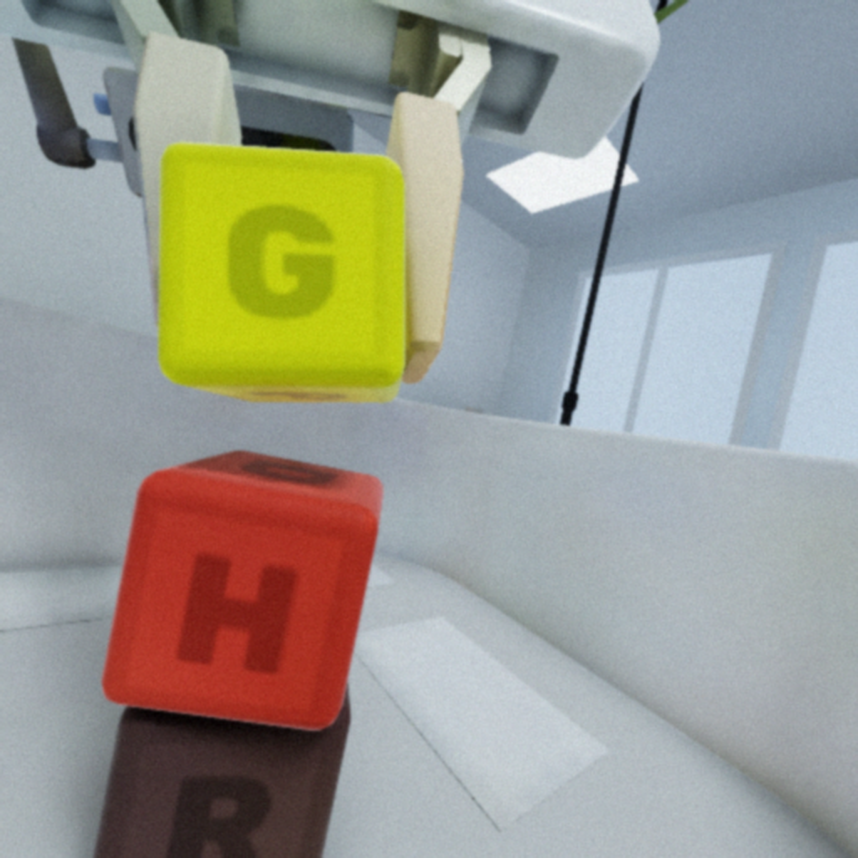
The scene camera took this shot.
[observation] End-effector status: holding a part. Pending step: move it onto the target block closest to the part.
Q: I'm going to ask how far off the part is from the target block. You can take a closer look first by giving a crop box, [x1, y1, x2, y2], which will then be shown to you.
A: [60, 120, 480, 540]
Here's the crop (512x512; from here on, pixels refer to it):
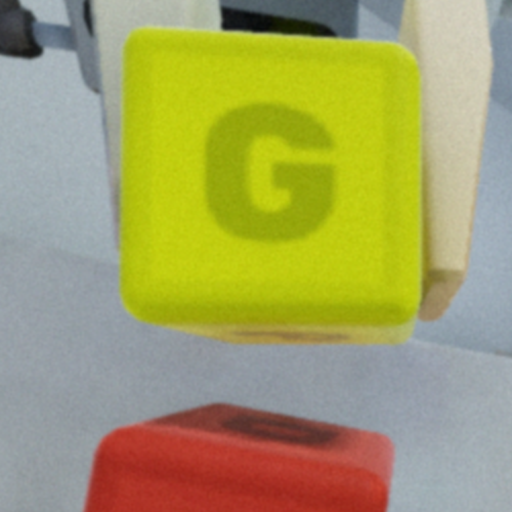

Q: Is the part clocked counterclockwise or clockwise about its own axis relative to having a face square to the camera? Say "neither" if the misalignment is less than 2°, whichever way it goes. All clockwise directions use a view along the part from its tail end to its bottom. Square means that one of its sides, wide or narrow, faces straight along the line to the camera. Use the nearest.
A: Clockwise

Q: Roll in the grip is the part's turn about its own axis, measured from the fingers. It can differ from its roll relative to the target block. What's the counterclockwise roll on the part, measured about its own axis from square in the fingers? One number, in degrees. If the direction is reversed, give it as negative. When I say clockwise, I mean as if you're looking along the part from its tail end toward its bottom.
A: -10

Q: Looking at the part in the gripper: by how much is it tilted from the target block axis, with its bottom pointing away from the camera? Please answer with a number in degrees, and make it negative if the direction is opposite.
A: -6

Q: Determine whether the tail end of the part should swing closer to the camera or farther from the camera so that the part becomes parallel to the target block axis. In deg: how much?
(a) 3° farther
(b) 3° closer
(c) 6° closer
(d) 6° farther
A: c

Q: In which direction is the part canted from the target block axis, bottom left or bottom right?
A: Right

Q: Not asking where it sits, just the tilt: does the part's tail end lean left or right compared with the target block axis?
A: Left

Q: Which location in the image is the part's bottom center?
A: (299, 337)

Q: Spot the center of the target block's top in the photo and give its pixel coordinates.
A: (282, 430)

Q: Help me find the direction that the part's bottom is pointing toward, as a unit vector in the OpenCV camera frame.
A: [0.00, 1.00, -0.01]

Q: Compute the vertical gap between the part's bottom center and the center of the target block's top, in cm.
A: 1.39 cm

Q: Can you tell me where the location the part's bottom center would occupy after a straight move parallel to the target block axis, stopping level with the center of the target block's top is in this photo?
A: (281, 429)
